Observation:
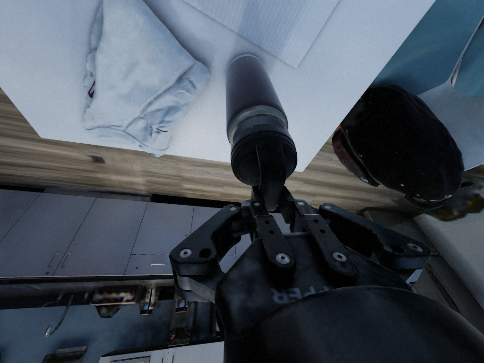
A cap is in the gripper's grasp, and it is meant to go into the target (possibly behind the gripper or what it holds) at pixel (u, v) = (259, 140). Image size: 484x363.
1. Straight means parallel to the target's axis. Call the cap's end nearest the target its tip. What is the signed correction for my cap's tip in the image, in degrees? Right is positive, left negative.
-2°
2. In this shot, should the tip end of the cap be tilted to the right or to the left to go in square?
It should be tilted to the left.
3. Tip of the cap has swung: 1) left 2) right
2
